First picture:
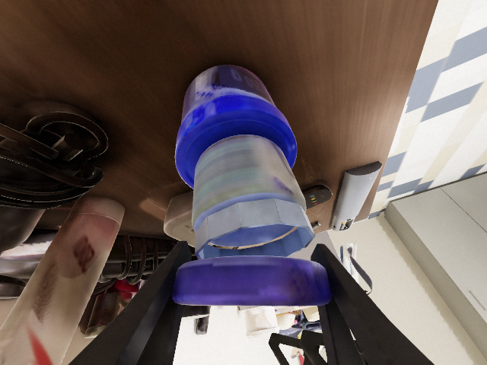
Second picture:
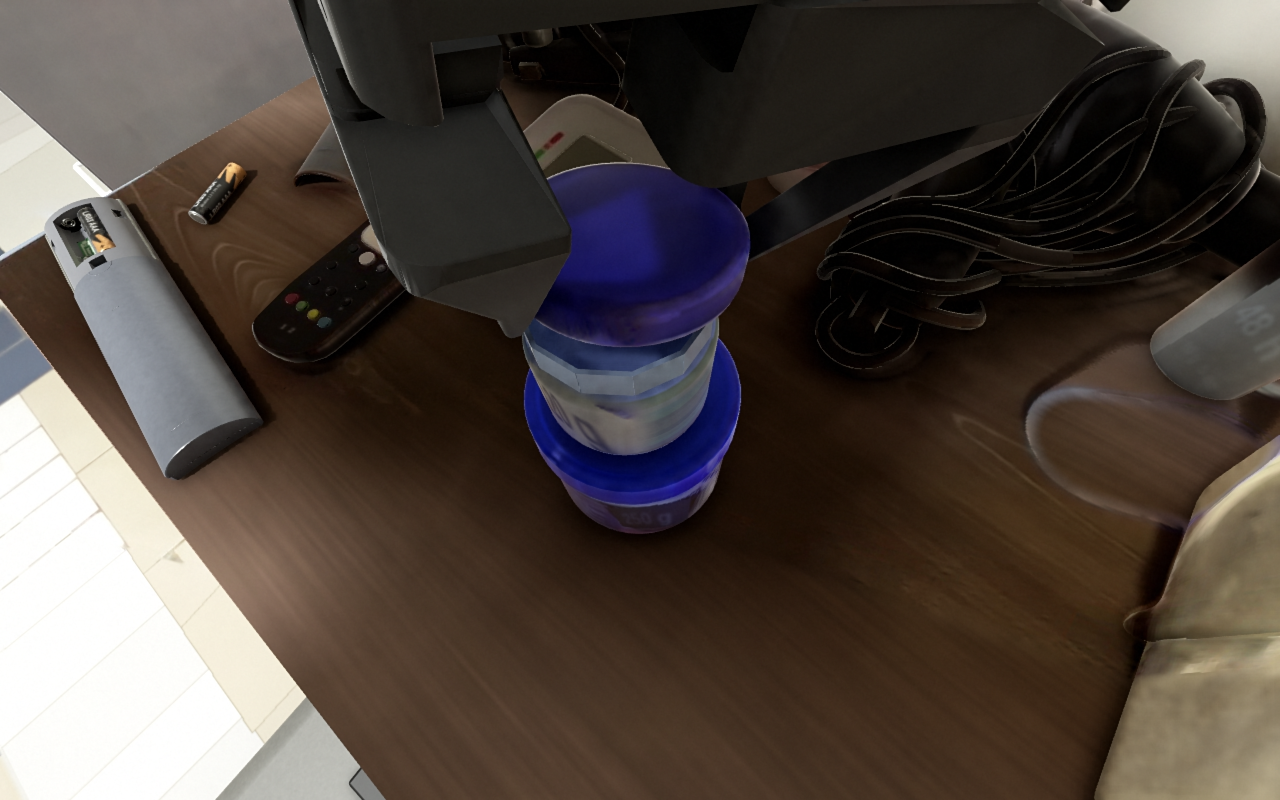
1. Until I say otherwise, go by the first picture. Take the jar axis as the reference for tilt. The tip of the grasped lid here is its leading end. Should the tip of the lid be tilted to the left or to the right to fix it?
The tip should be tilted to the left.

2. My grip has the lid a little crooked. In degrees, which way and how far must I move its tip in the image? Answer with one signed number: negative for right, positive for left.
10°

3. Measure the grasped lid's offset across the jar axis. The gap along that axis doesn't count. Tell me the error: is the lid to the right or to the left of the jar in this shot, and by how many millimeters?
To the left, 3.2 millimeters

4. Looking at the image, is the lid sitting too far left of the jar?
Yes

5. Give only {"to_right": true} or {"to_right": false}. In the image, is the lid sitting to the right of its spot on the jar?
{"to_right": false}

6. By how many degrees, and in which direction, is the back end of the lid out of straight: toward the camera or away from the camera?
6°, away from the camera

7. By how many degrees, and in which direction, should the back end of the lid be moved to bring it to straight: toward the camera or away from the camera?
6°, toward the camera
